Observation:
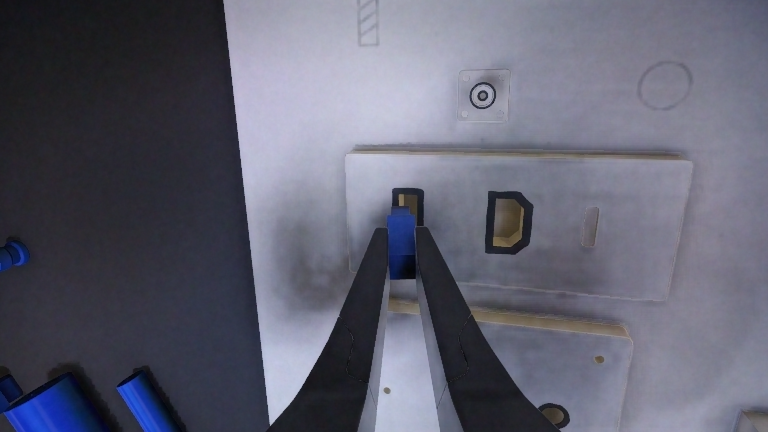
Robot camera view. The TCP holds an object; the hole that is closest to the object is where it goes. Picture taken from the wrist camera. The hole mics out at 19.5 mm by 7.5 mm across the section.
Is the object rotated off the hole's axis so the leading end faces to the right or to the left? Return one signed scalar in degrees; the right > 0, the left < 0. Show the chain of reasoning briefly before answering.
Leading end at (400, 227)
20 mm back along its center line: (402, 257)
If it were straight, that would be at (388, 245)
The difference has a component of 13.1 px to the right
At about 2.93 px/mm, that's 13.1 / 2.93 = 4.5 mm
Its back end leans asin(4.5 / 20) = 13° that way, so its leading end points to the left
So: -13
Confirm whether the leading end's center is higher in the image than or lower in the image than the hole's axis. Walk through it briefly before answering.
Leading end at (400, 227), hole at (407, 219)
Gap along the axis ≈ 3.3 mm
Pushed straight in, it lands at (402, 224)
Its miss has a component of 6.1 px toward the bottom of the picture
Scale that way ≈ 2.48 px/mm
Offset = 6.1 / 2.48 = 2.5 mm
So: lower
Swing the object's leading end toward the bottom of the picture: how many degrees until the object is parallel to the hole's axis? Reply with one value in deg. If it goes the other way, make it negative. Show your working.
Leading end at (400, 227)
20 mm back along its center line: (402, 257)
If it were straight, that would be at (388, 245)
The difference has a component of 12.1 px toward the bottom of the picture
At about 2.79 px/mm, that's 12.1 / 2.79 = 4.3 mm
Its back end leans asin(4.3 / 20) = 12° that way, so its leading end points toward the top of the picture
So: 12
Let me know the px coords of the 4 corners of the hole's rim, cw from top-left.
(398, 194), (417, 194), (417, 243), (398, 242)
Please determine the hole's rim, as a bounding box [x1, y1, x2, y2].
[398, 194, 417, 243]
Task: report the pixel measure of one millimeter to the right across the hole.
2.6
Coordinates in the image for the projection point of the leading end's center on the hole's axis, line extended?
(406, 221)
